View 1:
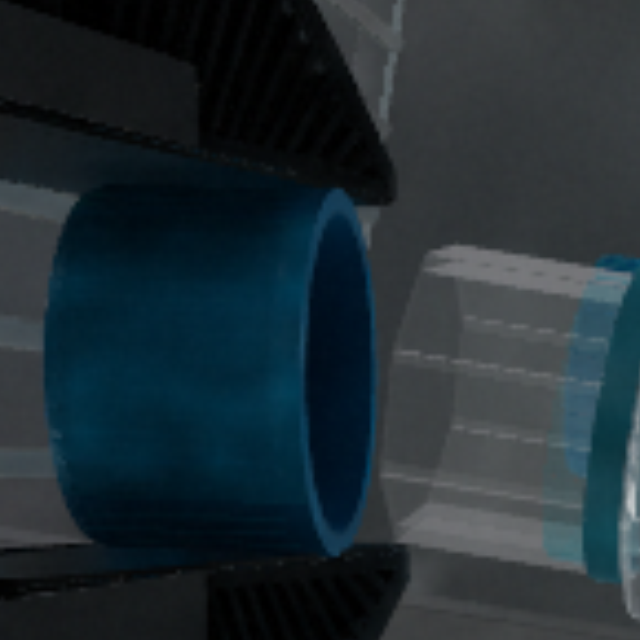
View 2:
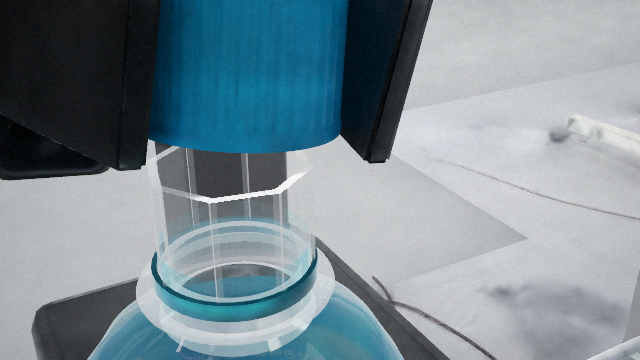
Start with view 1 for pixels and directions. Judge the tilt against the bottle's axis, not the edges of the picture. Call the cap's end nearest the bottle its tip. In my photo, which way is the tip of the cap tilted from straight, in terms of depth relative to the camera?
Away from the camera
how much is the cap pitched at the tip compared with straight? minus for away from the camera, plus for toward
-4°
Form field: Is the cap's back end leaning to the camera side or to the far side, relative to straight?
The back end leans 4° to the camera side.
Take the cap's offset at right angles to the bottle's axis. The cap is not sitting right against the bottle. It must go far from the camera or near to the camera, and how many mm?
Near to the camera, by 3.1 mm.
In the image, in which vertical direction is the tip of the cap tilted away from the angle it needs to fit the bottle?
Up
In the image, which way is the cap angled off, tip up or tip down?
Tip up
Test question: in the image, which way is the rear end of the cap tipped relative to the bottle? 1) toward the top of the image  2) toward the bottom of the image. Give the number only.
2
